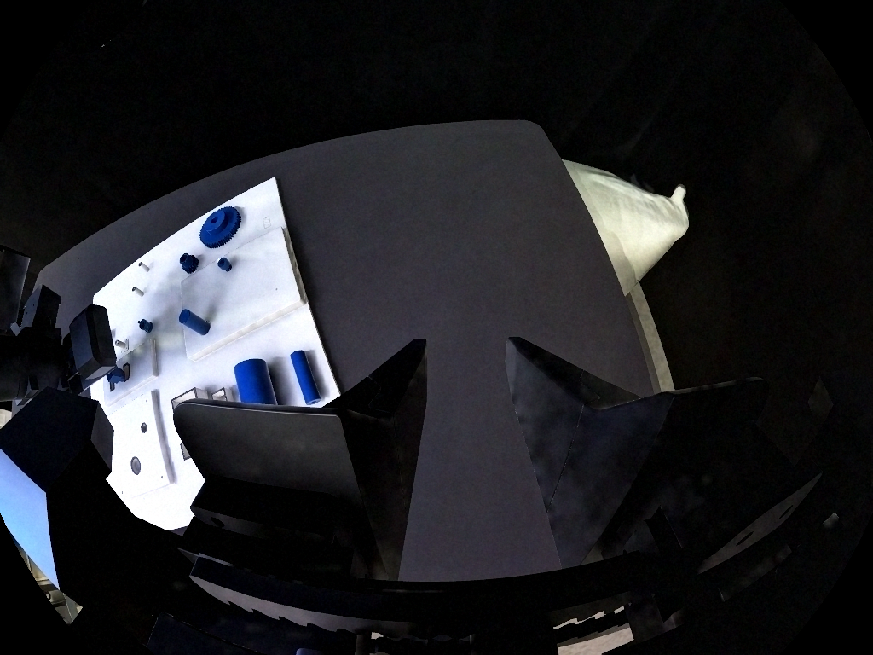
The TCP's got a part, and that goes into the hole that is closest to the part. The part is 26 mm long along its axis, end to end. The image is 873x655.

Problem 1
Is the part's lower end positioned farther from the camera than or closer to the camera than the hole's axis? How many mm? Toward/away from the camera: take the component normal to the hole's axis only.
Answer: Unclear from this view: somewhere between 2.0 mm closer and 9.0 mm farther. I'd look again from closer, or from another side.

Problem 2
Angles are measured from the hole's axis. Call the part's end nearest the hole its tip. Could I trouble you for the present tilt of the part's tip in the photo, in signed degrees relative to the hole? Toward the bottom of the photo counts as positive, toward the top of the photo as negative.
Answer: -6°

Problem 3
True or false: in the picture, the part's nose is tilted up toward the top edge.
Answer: True

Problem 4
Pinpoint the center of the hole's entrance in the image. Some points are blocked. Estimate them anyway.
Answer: (126, 371)

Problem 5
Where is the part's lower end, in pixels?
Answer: (122, 374)

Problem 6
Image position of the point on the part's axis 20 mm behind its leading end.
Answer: (111, 372)

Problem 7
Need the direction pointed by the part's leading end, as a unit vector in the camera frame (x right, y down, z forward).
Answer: [-0.06, 0.24, 0.97]

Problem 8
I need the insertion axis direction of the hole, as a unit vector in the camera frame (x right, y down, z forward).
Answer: [0.01, 0.34, 0.94]

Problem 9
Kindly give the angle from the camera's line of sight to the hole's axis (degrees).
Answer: 55°

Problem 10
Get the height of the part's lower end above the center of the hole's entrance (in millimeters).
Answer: 4.6 mm

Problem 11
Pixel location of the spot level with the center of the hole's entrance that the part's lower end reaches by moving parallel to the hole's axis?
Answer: (124, 375)

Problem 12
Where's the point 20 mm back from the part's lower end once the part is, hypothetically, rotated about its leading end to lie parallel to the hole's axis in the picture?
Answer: (111, 370)
